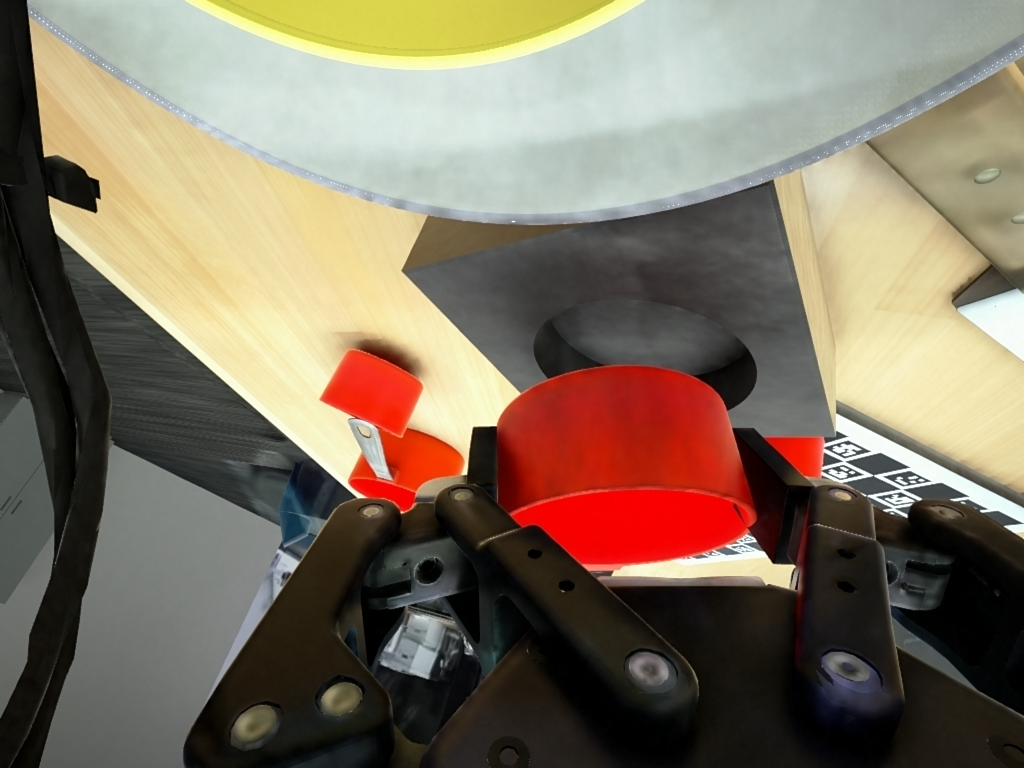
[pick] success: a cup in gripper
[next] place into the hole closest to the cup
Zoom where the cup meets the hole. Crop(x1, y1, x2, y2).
crop(390, 170, 920, 700)
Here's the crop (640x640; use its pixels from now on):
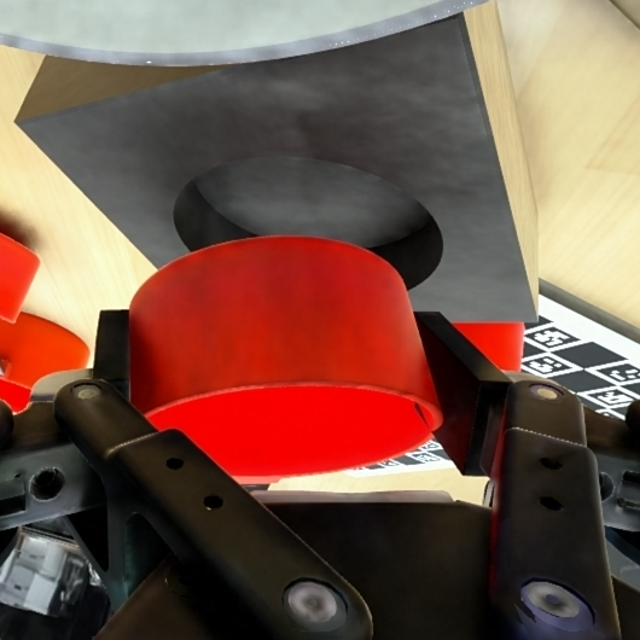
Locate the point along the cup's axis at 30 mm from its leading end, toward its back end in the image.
(274, 417)
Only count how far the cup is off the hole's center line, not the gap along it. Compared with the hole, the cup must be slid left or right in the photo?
Right
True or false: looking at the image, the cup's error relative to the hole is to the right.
False
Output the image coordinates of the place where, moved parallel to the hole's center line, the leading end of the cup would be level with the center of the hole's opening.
(281, 217)
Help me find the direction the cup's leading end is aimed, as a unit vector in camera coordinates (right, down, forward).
[-0.01, -0.85, 0.53]
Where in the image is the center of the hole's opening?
(299, 241)
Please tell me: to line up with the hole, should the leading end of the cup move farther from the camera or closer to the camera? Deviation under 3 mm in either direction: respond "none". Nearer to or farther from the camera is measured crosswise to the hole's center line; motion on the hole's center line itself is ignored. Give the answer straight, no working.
Farther
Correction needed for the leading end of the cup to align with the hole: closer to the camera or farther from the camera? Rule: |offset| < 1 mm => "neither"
Farther
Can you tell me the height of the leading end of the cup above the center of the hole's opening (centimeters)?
2.82 cm
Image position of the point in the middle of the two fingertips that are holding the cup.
(261, 333)
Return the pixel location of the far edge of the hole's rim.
(286, 299)
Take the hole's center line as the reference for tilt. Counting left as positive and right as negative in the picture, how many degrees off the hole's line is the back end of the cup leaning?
-16°
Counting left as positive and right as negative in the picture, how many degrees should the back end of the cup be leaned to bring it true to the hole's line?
16°
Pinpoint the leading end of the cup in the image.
(262, 305)
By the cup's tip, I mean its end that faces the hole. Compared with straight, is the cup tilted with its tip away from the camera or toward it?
It's tilted with its tip away from the camera.
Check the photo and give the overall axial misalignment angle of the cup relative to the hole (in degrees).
16 deg
